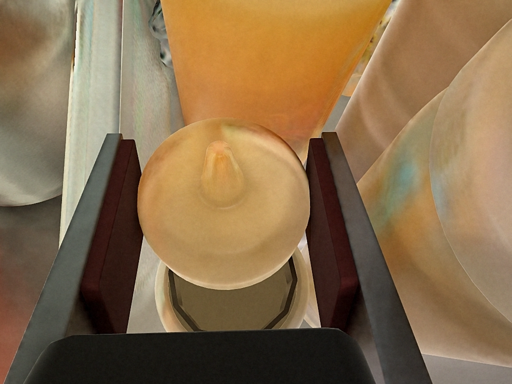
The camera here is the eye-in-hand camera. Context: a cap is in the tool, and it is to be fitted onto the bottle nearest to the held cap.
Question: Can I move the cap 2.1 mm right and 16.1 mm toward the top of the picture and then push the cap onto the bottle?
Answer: No. That move goes the wrong way. Move the cap 2.1 mm right and 16.1 mm toward the bottom of the picture. Then push it straight on.
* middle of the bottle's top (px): [233, 276]
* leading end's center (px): [226, 209]
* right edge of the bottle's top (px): [296, 276]
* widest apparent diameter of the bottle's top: 130 px
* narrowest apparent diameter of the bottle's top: 124 px
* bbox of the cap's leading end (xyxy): [146, 137, 305, 290]
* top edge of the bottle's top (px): [234, 213]
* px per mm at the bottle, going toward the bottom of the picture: 3.6
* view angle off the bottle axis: 7°
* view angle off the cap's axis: 16°
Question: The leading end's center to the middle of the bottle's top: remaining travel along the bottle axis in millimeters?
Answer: Unclear when looking along the axis: about 8 to 22 mm. A side view would settle it.
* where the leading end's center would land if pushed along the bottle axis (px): [226, 220]
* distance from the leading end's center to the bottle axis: 16.3 mm
